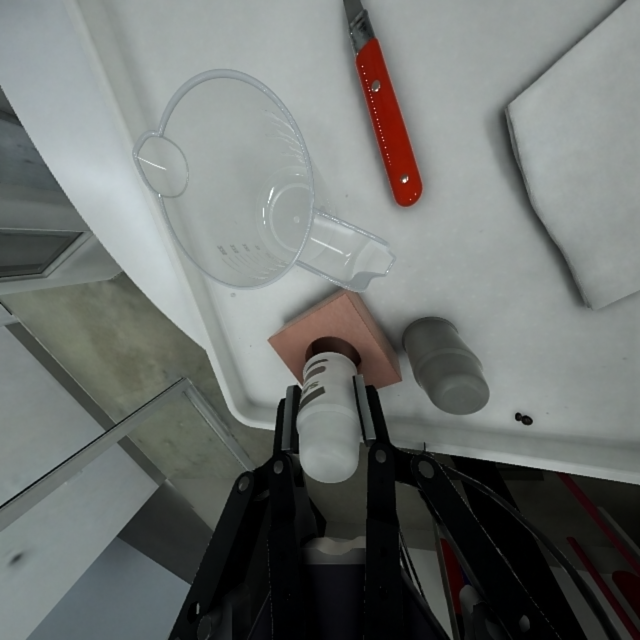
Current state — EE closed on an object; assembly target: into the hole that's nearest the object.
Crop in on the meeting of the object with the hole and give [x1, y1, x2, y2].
[200, 290, 410, 500]
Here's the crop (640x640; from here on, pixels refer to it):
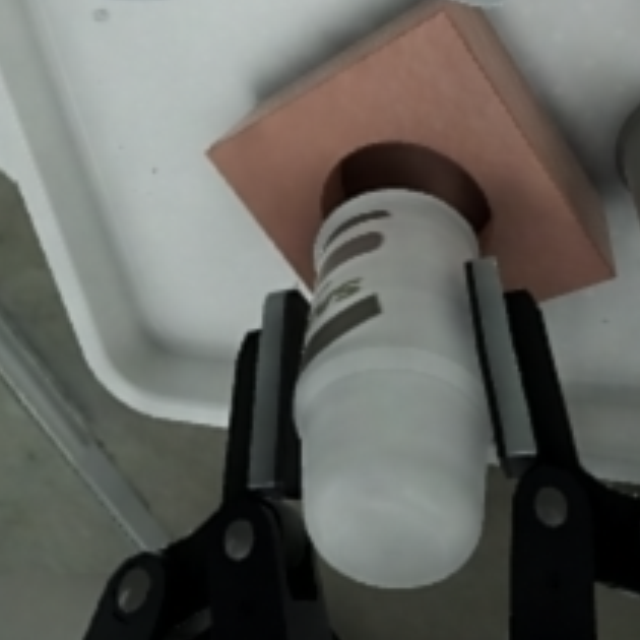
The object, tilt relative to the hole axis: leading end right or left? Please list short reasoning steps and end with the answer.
Leading end at [396, 255]
50 mm back along its center line: [393, 422]
If it were straight, that would be at [340, 413]
The difference has a component of 53.5 px right
At about 5.21 px/mm, that's 53.5 / 5.21 = 10.3 mm
Its rear end leans asin(10.3 / 50) = 12° that way, so its leading end points left
Answer: Left
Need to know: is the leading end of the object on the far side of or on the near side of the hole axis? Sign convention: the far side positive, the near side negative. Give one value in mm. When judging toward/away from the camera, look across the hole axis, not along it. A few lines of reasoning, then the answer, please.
Leading end at [396, 255], hole at [403, 220]
Gap along the axis ≈ 6.7 mm
Pushed straight in, it lands at [401, 240]
Its miss has a component of 19.8 px to the far side
Scale that way ≈ 2.87 px/mm
Offset = 19.8 / 2.87 = 6.9 mm
Answer: 6.9
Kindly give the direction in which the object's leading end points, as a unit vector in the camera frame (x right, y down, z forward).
[0.06, -0.39, 0.92]
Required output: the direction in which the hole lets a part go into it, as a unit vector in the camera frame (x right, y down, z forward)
[0.27, -0.37, 0.89]
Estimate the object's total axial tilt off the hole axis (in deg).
12°
